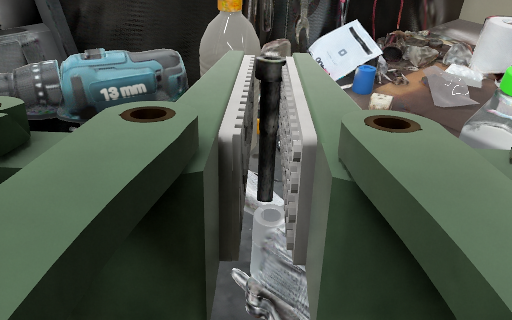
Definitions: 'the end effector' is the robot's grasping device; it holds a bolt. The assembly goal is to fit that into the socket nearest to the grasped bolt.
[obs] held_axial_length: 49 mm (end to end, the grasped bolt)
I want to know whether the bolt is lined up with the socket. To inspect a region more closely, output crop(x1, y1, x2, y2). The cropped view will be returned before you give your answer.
crop(200, 120, 320, 240)
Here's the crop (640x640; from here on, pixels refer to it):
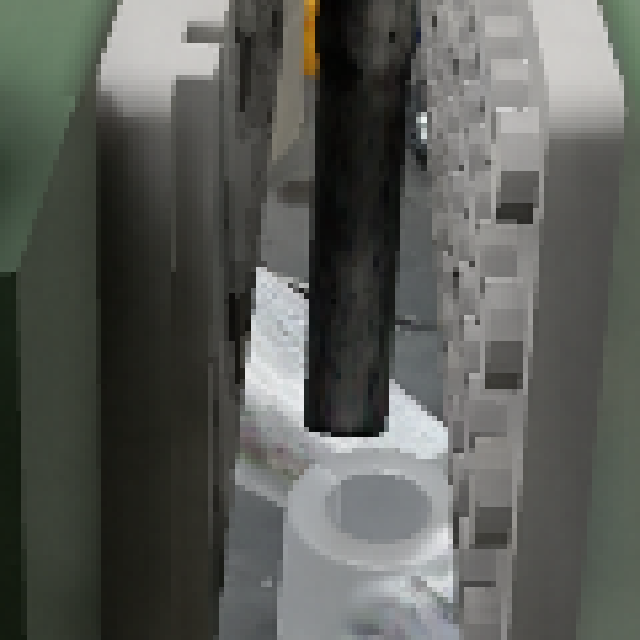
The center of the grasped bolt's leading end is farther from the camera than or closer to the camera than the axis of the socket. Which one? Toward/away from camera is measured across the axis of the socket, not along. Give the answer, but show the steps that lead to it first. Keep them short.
Leading end at (345,430), socket at (378,505)
Gap along the axis ≈ 3.6 mm
Pushed straight in, it lands at (342,473)
Its miss has a component of 28.5 px farther from the camera
Scale that way ≈ 10.36 px/mm
Offset = 28.5 / 10.36 = 2.8 mm
Answer: Farther
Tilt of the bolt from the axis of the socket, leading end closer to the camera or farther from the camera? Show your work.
If it were straight, the bolt would be seen about 50° from end-on
It's seen about 54° from end-on
Its top leans 54 - 50 = 4° farther from the camera, so its leading end points closer to the camera
Answer: Closer
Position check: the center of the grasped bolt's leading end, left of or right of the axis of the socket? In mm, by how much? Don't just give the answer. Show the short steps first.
Leading end at (345,430), socket at (378,505)
Gap along the axis ≈ 3.6 mm
Pushed straight in, it lands at (342,473)
Its miss has a component of 38.8 px left
Scale that way ≈ 15.62 px/mm
Offset = 38.8 / 15.62 = 2.5 mm
Answer: Left, 2.5 mm
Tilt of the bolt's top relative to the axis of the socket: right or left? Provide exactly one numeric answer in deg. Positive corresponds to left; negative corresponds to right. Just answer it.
1
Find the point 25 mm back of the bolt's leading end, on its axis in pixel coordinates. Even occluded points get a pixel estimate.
(363,80)
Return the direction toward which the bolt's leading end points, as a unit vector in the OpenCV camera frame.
[-0.03, 0.86, 0.51]
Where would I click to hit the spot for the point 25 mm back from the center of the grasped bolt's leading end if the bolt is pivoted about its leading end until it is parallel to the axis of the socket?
(368,94)
